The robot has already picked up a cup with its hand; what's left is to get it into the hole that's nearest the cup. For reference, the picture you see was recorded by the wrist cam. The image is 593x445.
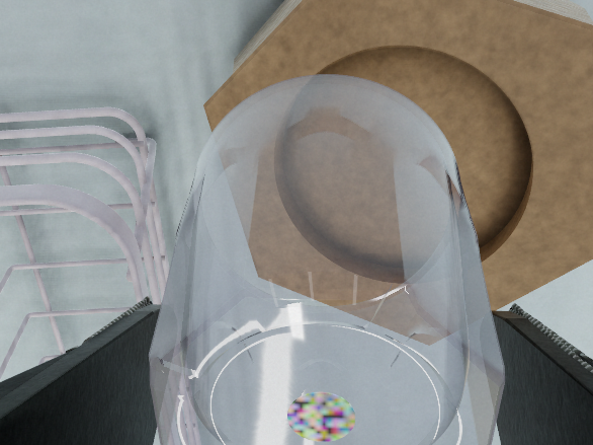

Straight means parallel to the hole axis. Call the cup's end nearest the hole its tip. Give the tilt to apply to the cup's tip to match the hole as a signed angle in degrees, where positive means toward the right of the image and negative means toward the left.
+13°
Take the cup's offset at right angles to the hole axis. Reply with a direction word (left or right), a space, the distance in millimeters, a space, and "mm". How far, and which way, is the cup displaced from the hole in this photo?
left 16 mm
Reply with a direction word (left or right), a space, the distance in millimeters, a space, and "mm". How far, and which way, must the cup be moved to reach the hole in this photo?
right 16 mm
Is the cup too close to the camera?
No.
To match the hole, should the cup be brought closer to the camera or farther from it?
Closer
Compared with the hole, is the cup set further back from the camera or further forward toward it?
Further back
